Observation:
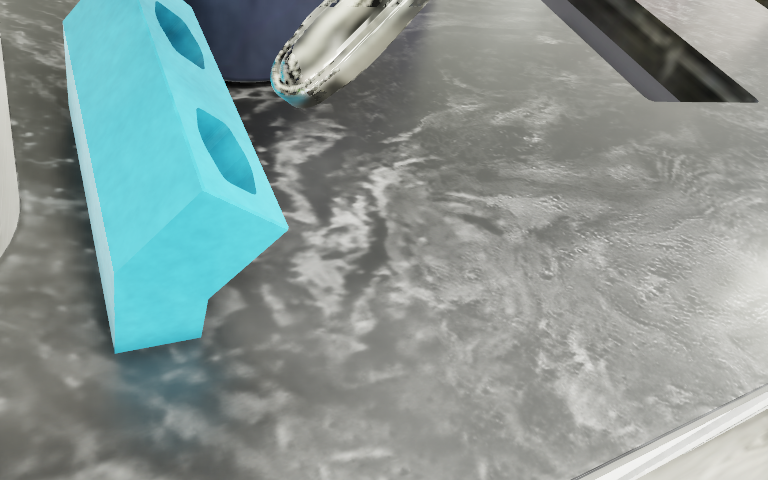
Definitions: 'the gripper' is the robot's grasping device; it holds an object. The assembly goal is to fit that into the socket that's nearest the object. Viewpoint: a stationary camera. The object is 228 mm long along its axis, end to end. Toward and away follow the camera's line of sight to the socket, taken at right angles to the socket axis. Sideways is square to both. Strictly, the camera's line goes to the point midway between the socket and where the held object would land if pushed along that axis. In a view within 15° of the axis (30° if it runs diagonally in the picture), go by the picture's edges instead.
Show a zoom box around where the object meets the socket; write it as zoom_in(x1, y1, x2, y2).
zoom_in(100, 0, 390, 290)
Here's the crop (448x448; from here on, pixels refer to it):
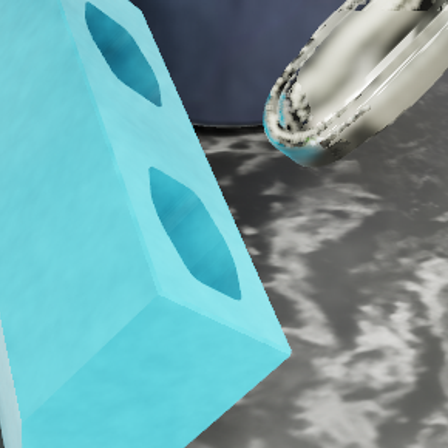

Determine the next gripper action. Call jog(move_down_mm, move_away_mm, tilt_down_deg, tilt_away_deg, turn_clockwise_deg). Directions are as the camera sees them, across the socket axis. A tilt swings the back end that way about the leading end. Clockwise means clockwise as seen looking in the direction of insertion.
jog(0.6, -3.0, -1, 0, 0)

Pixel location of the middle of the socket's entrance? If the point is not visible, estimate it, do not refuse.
(194, 231)

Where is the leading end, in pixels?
(278, 146)

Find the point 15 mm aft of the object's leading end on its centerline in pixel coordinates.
(350, 78)

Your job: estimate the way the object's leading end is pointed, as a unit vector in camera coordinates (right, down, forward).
[-0.76, 0.60, 0.26]

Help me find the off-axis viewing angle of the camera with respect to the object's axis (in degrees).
76°

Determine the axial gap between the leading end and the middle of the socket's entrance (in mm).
18 mm

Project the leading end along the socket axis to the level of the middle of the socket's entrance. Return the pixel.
(197, 224)

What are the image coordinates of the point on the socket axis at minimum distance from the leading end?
(277, 152)

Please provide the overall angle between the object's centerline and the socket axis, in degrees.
1°
